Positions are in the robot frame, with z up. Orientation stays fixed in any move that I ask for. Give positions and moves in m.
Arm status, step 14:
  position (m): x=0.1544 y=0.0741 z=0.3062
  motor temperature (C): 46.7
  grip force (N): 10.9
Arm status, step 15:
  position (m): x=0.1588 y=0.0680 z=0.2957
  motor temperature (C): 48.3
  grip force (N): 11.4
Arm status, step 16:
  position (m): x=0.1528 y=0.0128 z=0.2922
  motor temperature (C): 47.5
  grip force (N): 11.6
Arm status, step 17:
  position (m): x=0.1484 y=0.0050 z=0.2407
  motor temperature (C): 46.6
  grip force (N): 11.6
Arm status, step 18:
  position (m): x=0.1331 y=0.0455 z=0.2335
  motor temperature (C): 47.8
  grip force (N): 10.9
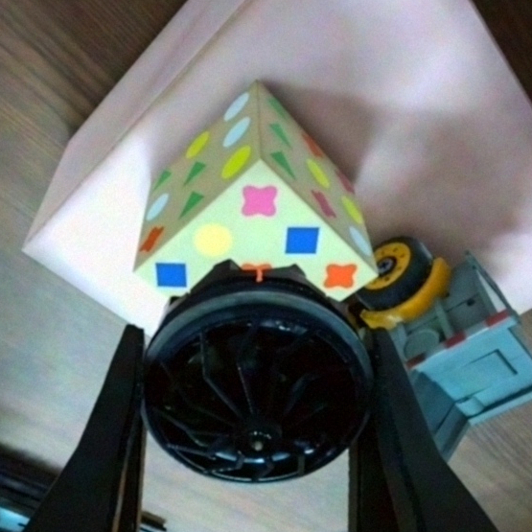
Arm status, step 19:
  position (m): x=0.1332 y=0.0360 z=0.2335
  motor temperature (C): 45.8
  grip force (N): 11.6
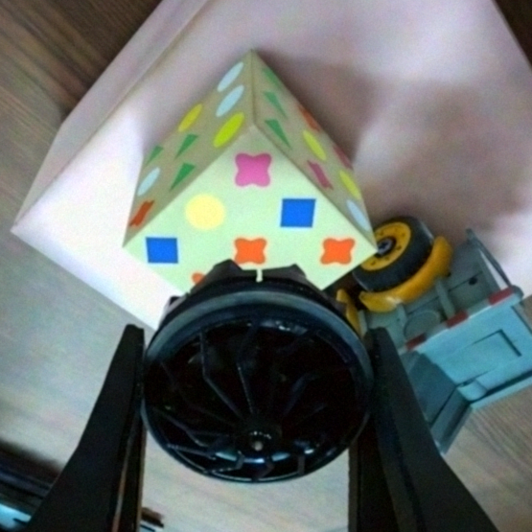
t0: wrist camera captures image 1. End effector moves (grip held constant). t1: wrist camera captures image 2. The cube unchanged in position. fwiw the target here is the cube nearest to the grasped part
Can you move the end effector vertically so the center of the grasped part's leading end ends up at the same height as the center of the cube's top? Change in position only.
x=0.0000 y=0.0000 z=-0.0402
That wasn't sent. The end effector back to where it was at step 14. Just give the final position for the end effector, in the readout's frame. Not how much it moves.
x=0.1544 y=0.0741 z=0.3062
